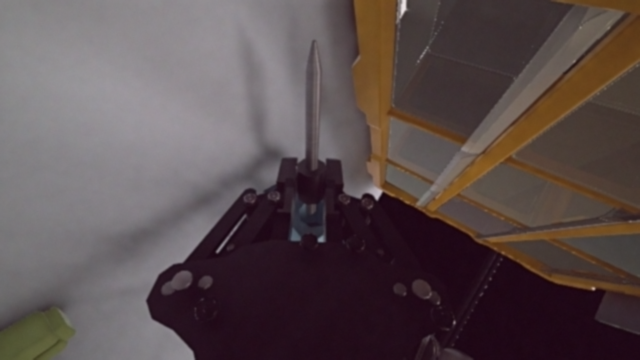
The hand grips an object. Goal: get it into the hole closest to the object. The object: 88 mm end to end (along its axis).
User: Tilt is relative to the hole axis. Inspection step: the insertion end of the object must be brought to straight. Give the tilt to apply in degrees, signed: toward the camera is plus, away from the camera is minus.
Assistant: -7.2°
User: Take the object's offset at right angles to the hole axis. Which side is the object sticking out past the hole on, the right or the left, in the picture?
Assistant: left
